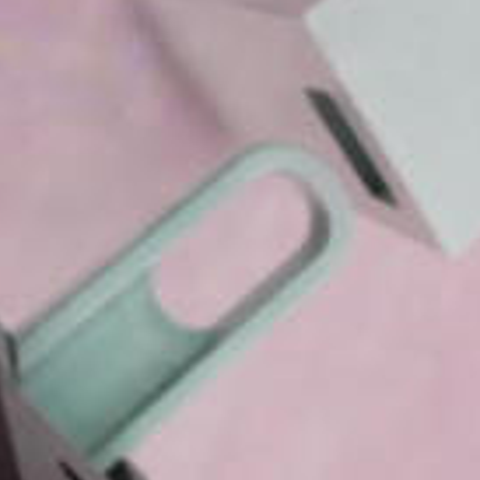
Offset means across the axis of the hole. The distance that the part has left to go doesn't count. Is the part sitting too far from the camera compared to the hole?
No
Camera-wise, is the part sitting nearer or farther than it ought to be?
nearer
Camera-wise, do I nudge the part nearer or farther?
farther
